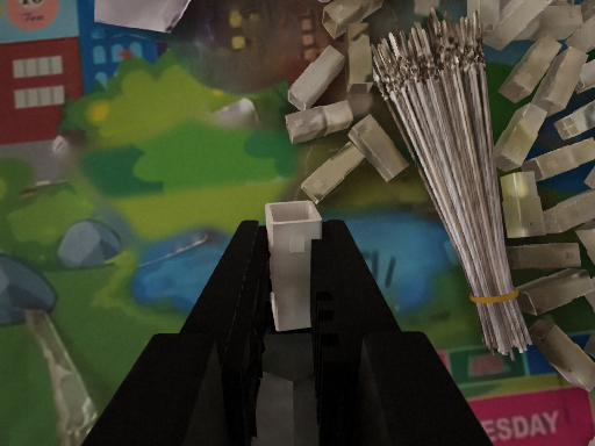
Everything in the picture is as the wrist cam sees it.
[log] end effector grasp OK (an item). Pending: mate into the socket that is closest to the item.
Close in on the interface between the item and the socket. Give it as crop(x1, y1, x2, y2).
crop(150, 160, 390, 400)
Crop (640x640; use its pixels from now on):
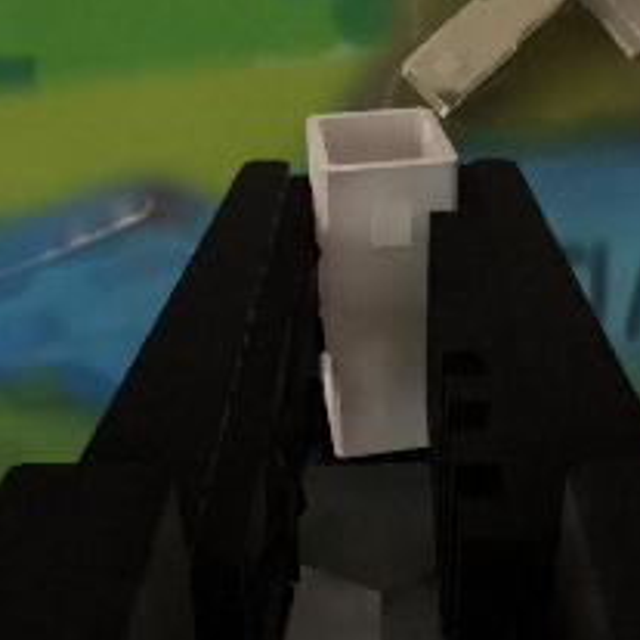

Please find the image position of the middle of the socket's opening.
[377, 429]

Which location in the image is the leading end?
[380, 413]

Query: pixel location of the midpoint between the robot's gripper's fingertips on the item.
[380, 251]

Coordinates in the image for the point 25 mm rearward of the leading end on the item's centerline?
[378, 149]

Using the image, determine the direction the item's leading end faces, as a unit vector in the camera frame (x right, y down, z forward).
[0.00, 0.89, 0.45]

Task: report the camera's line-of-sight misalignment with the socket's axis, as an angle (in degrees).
63°

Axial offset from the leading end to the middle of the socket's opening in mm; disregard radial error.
2.5 mm

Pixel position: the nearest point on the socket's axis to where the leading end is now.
[377, 402]

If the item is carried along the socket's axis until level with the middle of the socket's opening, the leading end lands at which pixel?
[380, 441]

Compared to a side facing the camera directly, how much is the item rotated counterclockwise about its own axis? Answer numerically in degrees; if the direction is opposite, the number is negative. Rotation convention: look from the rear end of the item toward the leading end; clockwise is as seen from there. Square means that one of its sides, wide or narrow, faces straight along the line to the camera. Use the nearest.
9

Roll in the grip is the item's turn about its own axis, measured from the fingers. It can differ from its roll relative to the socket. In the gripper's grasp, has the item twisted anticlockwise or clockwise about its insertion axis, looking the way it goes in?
Anticlockwise

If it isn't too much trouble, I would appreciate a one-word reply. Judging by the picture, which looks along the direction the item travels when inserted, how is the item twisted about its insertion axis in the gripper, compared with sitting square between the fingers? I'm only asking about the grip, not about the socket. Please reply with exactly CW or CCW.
CCW

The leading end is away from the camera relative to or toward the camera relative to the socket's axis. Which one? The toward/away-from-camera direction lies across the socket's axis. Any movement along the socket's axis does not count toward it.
Toward

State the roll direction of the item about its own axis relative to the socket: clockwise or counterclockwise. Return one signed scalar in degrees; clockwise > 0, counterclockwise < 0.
-9

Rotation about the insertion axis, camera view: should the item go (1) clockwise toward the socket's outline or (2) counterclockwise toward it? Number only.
1

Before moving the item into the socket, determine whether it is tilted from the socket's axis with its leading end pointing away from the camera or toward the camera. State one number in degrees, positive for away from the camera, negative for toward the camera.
17

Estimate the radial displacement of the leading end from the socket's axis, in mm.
2.2 mm
